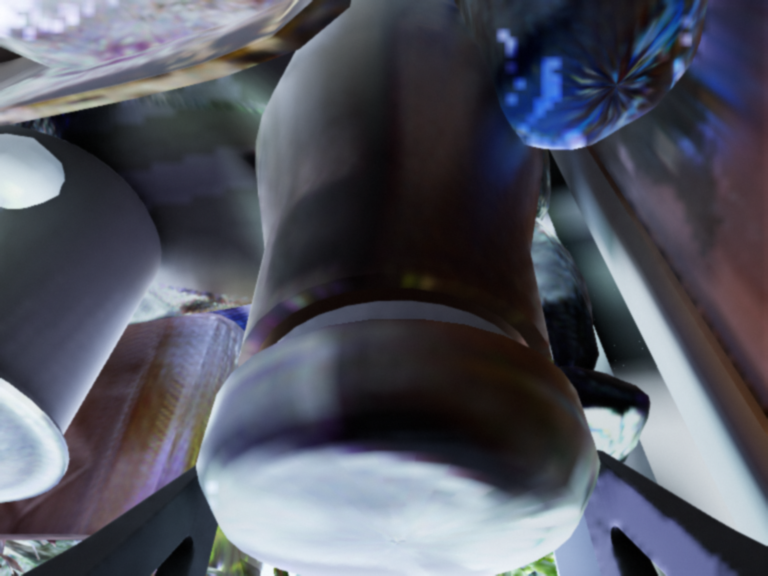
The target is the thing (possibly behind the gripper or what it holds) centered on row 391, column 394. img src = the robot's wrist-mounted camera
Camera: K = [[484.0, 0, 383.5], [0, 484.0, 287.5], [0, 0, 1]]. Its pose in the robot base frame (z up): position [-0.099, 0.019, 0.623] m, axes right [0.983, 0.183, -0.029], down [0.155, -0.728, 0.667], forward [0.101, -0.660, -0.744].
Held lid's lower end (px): [395, 395]
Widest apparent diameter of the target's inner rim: 282 px
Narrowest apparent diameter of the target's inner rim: 174 px
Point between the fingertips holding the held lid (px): [396, 479]
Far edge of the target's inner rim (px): [393, 462]
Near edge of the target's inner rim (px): [396, 286]
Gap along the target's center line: 4.0 mm
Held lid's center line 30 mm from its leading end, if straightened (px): [393, 520]
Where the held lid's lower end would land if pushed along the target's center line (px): [395, 382]

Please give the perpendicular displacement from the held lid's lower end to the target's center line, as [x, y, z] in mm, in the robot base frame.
[0.5, -3.6, 0.0]

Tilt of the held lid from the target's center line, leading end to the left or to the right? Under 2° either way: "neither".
neither

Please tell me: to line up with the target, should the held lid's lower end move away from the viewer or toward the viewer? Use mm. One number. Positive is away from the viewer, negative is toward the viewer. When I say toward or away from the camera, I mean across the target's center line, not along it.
3.6

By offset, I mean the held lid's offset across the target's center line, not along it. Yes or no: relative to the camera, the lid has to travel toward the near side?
No

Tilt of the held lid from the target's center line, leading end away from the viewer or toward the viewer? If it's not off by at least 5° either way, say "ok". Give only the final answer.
ok

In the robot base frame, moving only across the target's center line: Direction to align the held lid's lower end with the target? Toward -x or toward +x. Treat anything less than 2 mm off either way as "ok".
ok
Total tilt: 2°
